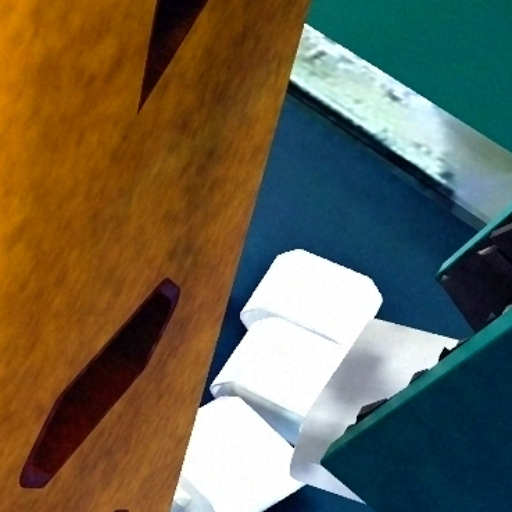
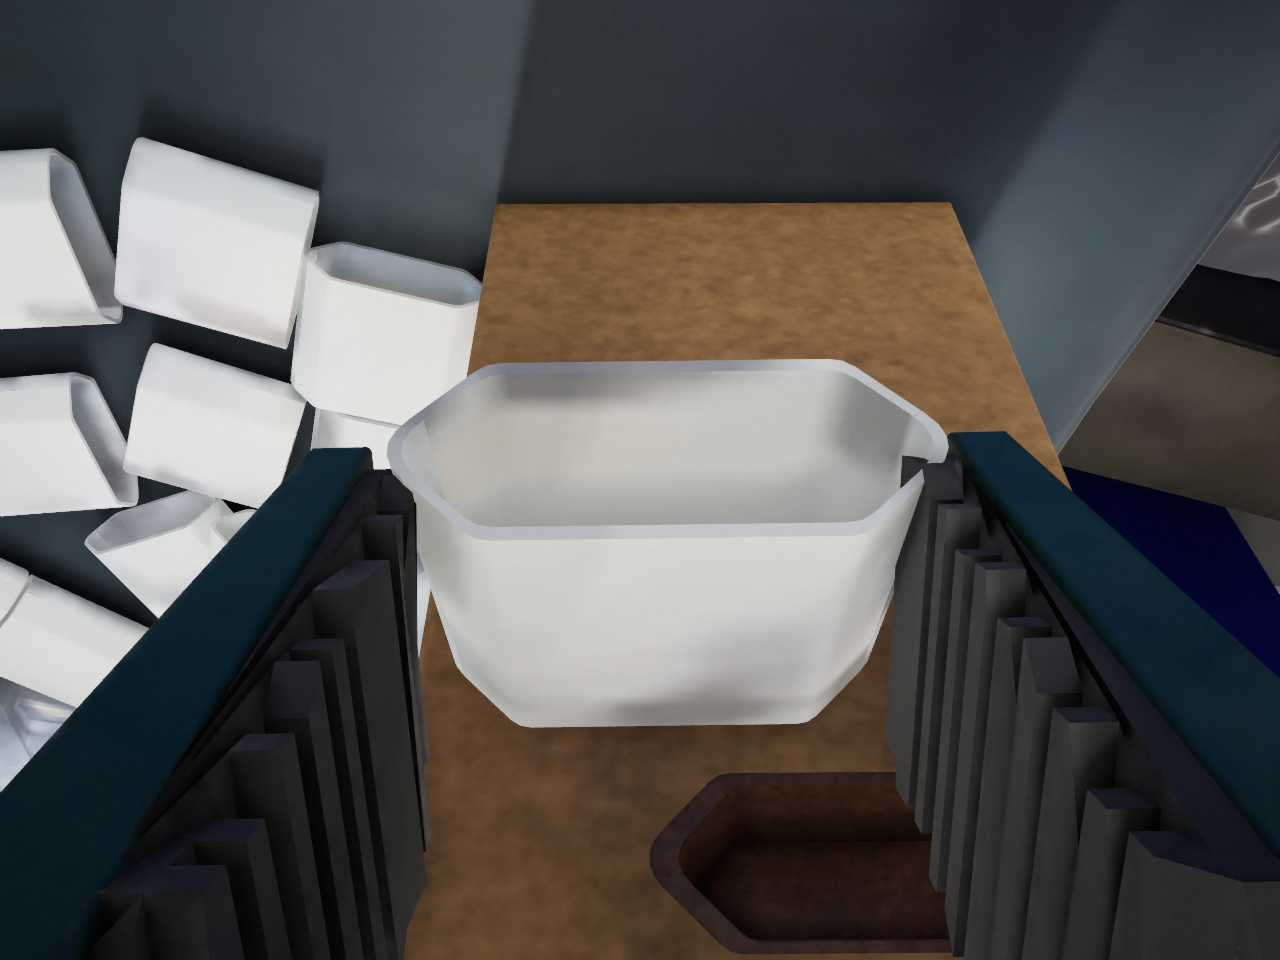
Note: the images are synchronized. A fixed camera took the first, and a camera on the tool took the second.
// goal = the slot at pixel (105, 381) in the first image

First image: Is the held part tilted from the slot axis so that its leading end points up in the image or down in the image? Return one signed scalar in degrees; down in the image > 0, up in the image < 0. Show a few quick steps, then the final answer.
Leading end at (336, 396)
10 mm back along its center line: (400, 415)
If it were straight, that would be at (397, 427)
The difference has a component of 11.7 px up in the image
At about 6.8 px/mm, that's 11.7 / 6.8 = 1.7 mm
Its rear end leans asin(1.7 / 10) = 10° that way, so its leading end points down in the image
=> 10

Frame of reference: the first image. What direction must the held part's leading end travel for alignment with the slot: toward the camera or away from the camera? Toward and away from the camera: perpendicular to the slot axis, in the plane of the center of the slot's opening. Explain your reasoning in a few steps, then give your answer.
The first image: leading end at (336, 396), slot at (105, 381)
The second image: leading end at (661, 653), slot at (872, 856)
Let g be the gap along the axis, d the offset away from the first image's camera, and s the offset downward in the first image
s ≈ -13.9 mm
In the first image it looks 31.8 mm out along the axis: 0.96 g + 0.27 d + 0.01 s = 31.8
In the second image it looks -21.2 mm across the axis (right is positive): -0.9 d + 0.44 s = -21.2
Solving: g = 28.6 mm, d = 16.8 mm
=> toward

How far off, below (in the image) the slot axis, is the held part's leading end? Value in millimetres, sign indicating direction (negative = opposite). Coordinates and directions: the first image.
-13.9

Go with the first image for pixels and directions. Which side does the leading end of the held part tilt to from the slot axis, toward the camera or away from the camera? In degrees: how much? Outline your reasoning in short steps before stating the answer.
If it were straight, the held part would be seen about 84° from end-on
It's seen about 74° from end-on
Its rear end leans 84 - 74 = 10° toward the camera, so its leading end points away from the camera
=> 10 deg away
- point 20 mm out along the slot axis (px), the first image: (225, 446)
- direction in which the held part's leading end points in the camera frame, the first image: [-0.83, -0.27, 0.48]
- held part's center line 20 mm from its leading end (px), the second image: (665, 535)
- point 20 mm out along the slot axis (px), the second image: (903, 740)
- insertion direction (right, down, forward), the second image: [0.00, 0.74, 0.67]
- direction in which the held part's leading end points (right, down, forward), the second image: [0.00, 0.55, 0.84]
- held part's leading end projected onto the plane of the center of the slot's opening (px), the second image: (658, 831)
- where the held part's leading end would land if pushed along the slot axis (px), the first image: (173, 313)
